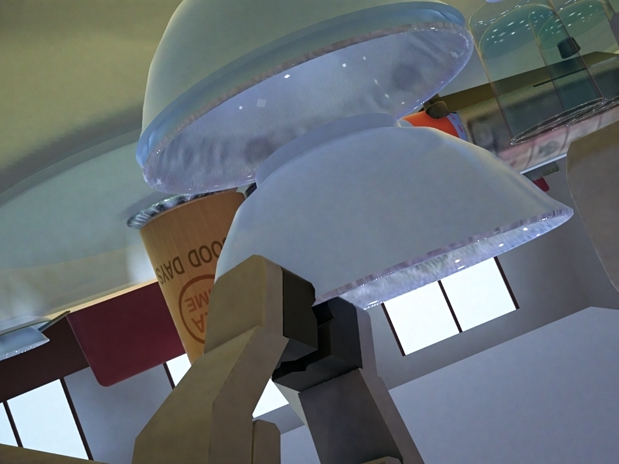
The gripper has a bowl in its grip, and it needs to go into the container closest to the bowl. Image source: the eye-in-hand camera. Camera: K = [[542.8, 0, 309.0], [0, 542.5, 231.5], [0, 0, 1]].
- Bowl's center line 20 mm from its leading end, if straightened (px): [351, 211]
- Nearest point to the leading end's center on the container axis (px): [325, 159]
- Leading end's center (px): [327, 154]
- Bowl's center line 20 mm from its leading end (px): [349, 210]
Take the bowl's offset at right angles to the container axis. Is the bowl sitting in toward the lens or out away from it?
in
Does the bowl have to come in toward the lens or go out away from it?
out
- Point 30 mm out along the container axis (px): [346, 208]
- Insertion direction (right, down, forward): [-0.38, -0.92, 0.08]
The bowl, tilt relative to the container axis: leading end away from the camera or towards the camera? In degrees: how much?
8° away
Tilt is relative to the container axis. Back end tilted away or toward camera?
toward
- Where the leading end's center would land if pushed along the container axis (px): [312, 120]
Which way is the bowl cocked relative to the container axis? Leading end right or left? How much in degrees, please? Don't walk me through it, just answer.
1° right
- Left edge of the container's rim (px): [163, 191]
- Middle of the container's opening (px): [311, 126]
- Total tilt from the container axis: 8°
